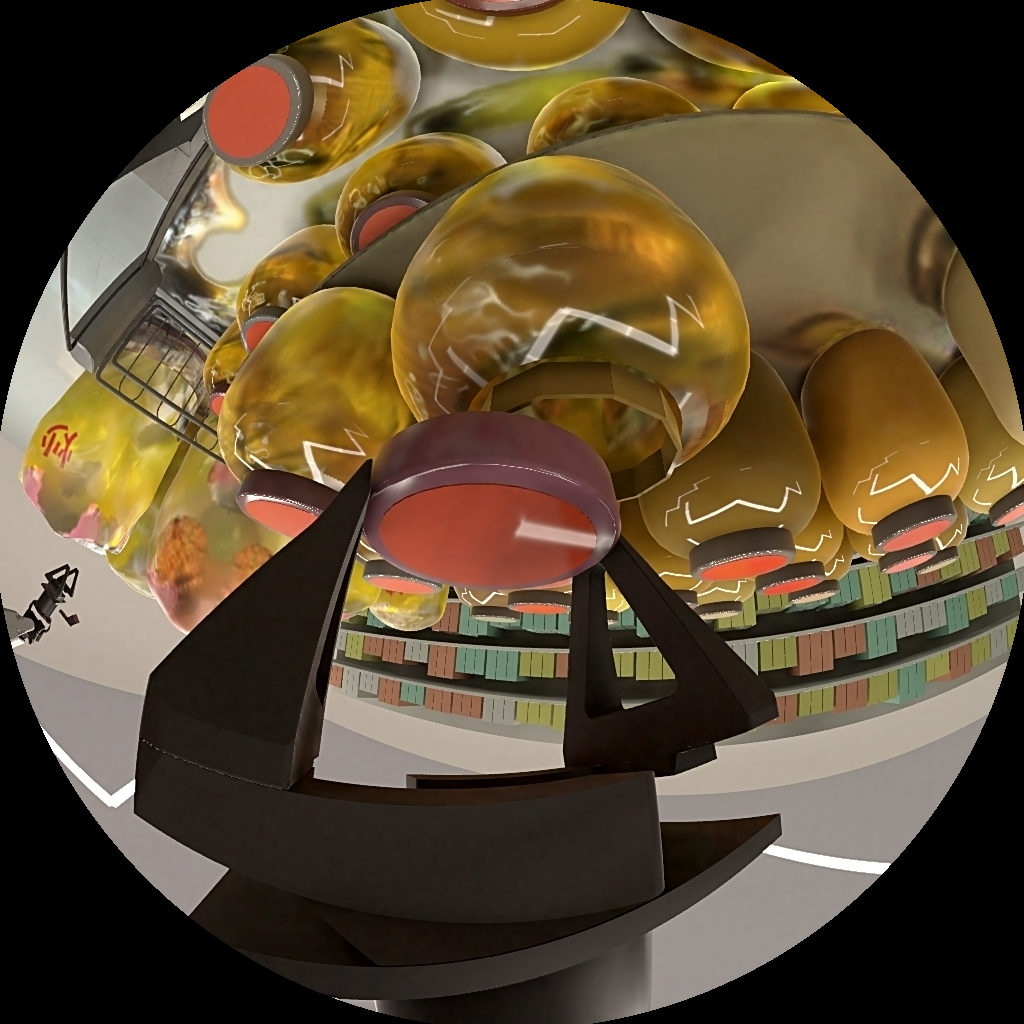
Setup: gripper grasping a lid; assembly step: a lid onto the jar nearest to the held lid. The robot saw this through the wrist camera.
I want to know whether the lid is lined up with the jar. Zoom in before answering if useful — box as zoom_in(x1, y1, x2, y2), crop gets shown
zoom_in(290, 140, 810, 660)
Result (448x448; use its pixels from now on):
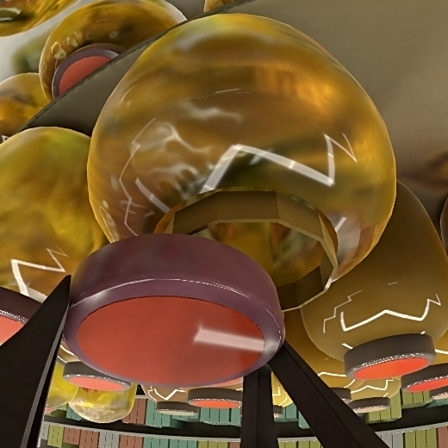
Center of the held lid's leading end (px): (172, 312)
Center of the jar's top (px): (247, 279)
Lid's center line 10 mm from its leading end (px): (170, 338)
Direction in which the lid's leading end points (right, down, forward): [0.00, -0.85, 0.53]
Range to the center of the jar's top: 10.6 cm
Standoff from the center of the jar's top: 12 mm
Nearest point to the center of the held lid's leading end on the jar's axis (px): (248, 309)
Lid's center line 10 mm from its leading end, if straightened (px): (169, 340)
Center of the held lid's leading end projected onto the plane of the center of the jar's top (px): (175, 283)

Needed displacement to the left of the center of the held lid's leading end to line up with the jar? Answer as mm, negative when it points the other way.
-25

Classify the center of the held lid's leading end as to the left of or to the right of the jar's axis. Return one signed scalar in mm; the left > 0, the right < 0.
25

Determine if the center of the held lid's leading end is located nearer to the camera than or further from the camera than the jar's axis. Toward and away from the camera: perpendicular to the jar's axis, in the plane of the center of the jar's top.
Further

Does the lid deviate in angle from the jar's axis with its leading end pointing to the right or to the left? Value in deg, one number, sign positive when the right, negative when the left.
-4

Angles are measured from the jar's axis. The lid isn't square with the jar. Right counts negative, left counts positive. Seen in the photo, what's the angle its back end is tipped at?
-4°

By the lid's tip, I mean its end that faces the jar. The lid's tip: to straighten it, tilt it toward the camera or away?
Toward, by 8°.

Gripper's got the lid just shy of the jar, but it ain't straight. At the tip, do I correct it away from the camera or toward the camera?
Toward
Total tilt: 9°
